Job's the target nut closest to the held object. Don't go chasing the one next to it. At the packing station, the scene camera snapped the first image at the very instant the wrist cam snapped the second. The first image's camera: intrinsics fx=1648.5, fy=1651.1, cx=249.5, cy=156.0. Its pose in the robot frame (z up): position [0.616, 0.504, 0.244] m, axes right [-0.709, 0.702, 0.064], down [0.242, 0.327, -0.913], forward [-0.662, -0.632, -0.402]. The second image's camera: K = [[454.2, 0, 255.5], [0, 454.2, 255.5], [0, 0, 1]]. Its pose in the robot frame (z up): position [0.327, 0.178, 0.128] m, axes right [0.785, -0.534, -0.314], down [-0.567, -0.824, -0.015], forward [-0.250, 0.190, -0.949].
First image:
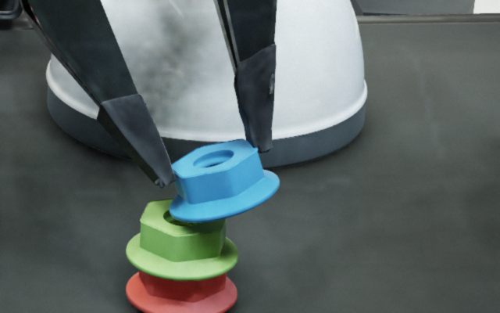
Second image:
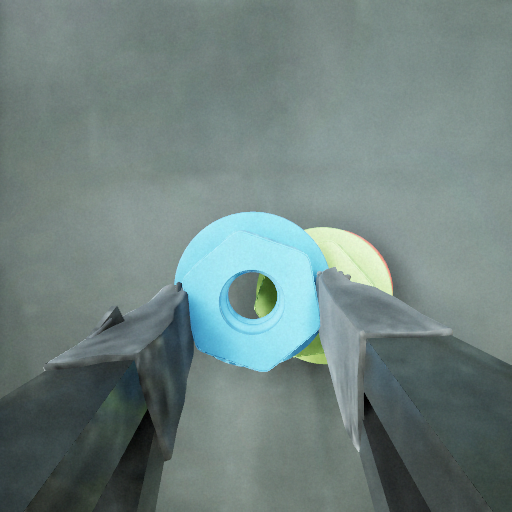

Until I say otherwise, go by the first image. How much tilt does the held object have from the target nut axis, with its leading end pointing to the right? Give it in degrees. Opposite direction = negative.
19
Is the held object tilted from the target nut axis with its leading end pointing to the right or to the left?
Right
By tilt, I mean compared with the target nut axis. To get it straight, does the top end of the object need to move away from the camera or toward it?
Toward
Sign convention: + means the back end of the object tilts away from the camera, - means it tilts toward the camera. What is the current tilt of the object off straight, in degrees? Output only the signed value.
+4
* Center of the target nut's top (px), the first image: (184, 215)
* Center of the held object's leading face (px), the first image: (225, 198)
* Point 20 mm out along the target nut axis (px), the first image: (187, 155)
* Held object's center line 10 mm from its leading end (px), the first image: (216, 168)
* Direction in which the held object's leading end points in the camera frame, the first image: [0.26, 0.91, 0.32]
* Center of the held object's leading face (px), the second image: (253, 290)
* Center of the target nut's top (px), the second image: (312, 299)
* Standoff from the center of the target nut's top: 6.6 mm
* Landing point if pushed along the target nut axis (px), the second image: (262, 288)
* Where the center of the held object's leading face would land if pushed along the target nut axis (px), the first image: (223, 218)
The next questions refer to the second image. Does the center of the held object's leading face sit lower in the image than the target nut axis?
No
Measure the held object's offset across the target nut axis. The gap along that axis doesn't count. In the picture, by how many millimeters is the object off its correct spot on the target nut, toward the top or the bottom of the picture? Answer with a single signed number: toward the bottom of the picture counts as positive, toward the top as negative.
-2.3 mm
